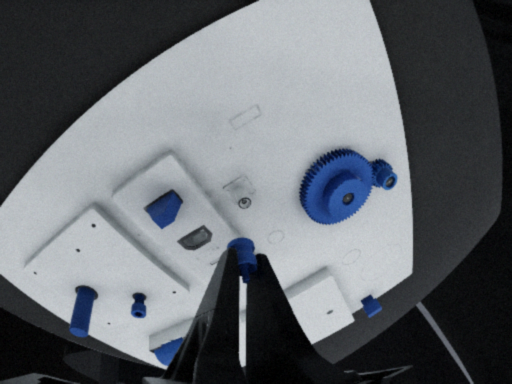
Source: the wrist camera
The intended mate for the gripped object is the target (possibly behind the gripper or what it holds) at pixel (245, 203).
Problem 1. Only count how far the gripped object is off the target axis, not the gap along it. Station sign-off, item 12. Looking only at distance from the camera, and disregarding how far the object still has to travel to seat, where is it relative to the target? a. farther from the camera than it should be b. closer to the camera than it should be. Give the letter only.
a

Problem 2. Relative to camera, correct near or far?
Near

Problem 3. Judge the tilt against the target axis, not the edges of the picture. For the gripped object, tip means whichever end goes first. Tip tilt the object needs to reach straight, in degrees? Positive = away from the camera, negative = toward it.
+8°

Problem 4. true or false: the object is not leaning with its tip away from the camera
true

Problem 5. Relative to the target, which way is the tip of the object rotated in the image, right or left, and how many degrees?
Right, 7 degrees

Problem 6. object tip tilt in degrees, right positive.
7

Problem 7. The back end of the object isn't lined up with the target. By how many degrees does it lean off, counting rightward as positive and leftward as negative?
-7°

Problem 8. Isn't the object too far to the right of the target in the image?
No
